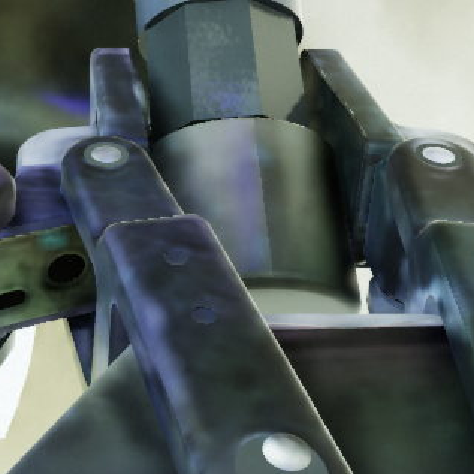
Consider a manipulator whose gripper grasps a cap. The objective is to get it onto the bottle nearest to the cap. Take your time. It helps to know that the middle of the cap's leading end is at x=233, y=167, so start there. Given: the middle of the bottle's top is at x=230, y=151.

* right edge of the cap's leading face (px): x=335, y=159
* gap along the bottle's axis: 0.0029 m

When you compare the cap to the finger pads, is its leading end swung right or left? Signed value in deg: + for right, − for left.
0.5

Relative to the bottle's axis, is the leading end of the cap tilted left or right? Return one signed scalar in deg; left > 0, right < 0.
0.7
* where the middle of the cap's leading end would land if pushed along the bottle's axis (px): x=231, y=151
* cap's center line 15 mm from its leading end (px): x=243, y=254

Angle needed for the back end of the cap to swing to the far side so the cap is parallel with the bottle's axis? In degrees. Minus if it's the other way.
4.5

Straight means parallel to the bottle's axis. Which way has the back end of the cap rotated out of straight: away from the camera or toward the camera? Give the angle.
Toward the camera, 4.5°

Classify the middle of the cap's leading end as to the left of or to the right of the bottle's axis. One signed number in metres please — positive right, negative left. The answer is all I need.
0.0002
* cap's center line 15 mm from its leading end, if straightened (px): x=242, y=257
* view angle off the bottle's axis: 65.7°
